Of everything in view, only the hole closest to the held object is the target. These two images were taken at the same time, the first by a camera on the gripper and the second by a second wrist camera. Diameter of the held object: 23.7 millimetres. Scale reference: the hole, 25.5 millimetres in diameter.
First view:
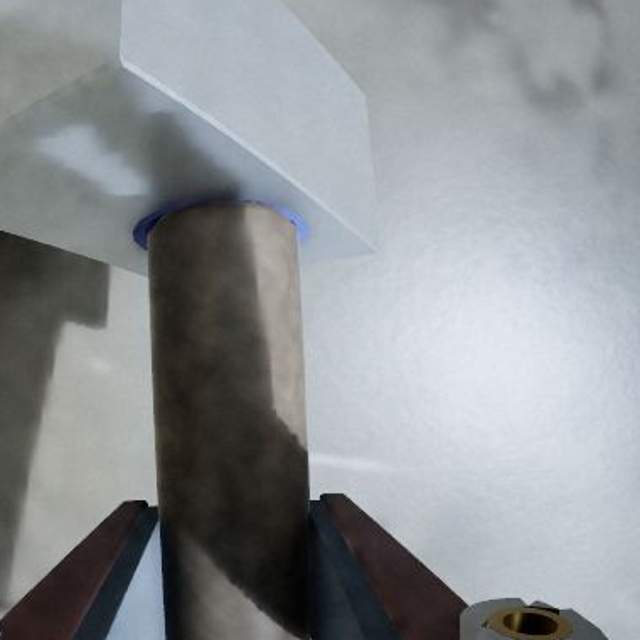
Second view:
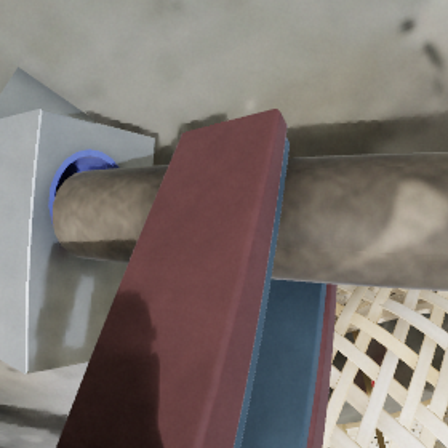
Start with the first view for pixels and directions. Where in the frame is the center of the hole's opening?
(220, 234)

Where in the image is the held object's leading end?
(222, 225)

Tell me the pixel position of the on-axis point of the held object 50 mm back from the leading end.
(234, 536)

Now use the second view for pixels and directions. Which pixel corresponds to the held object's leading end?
(83, 214)

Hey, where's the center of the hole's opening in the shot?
(91, 201)

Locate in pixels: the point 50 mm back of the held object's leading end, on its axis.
(236, 218)

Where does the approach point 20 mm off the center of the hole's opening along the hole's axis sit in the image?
(141, 202)

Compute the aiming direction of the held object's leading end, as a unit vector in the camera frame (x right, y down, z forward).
[-0.78, -0.01, 0.62]

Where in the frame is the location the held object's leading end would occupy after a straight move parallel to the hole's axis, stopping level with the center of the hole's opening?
(82, 214)

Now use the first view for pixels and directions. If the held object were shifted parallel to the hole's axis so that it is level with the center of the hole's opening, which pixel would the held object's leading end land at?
(221, 223)

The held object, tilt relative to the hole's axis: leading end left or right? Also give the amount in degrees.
Left, 1.1°

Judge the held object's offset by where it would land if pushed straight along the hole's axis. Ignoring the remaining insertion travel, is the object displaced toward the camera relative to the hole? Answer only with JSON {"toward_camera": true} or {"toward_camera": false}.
{"toward_camera": true}

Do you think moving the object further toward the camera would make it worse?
Yes
